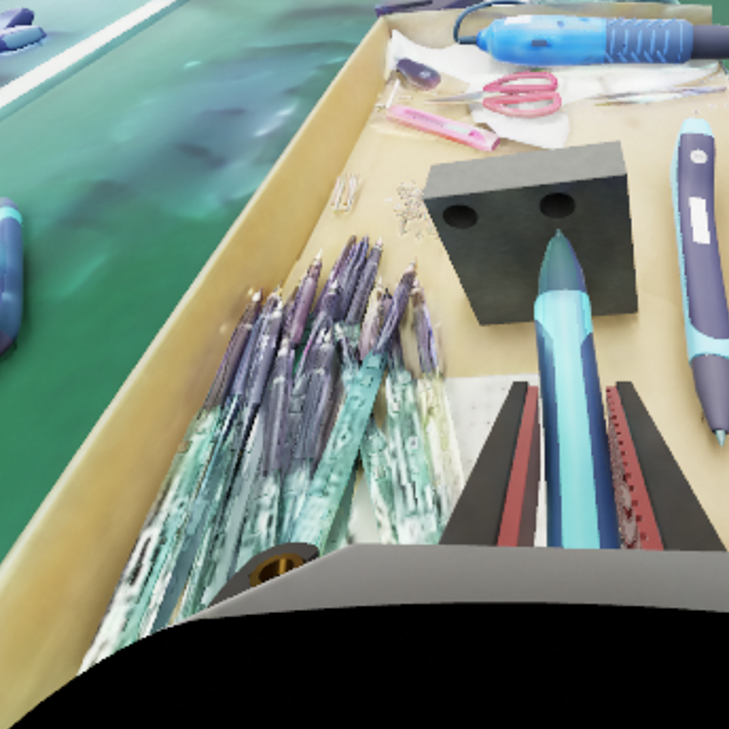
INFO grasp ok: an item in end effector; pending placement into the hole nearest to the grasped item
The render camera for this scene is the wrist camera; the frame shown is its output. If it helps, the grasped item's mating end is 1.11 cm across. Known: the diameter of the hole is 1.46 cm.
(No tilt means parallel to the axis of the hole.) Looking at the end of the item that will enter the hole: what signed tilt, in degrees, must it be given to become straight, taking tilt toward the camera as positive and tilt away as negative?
-4°
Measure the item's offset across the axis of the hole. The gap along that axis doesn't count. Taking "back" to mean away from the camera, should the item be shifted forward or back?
forward
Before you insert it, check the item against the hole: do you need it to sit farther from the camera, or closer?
Closer
